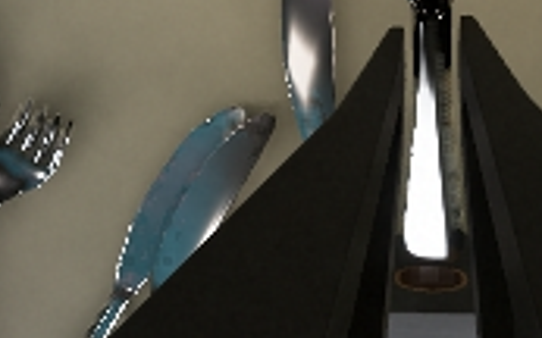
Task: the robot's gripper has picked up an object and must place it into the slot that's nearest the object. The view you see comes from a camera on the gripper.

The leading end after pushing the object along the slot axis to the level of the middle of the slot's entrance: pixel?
(432, 261)

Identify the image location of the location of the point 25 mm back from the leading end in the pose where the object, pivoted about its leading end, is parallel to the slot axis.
(431, 222)

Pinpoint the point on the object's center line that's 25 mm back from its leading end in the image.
(432, 221)

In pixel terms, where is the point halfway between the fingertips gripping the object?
(432, 43)

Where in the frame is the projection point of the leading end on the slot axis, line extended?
(430, 277)

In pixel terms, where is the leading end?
(432, 259)

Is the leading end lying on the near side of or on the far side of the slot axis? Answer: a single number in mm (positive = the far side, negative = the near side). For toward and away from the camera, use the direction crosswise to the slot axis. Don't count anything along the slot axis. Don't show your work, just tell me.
4.4

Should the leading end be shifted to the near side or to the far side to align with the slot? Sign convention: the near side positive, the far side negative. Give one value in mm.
4.4

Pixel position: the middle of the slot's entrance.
(430, 278)
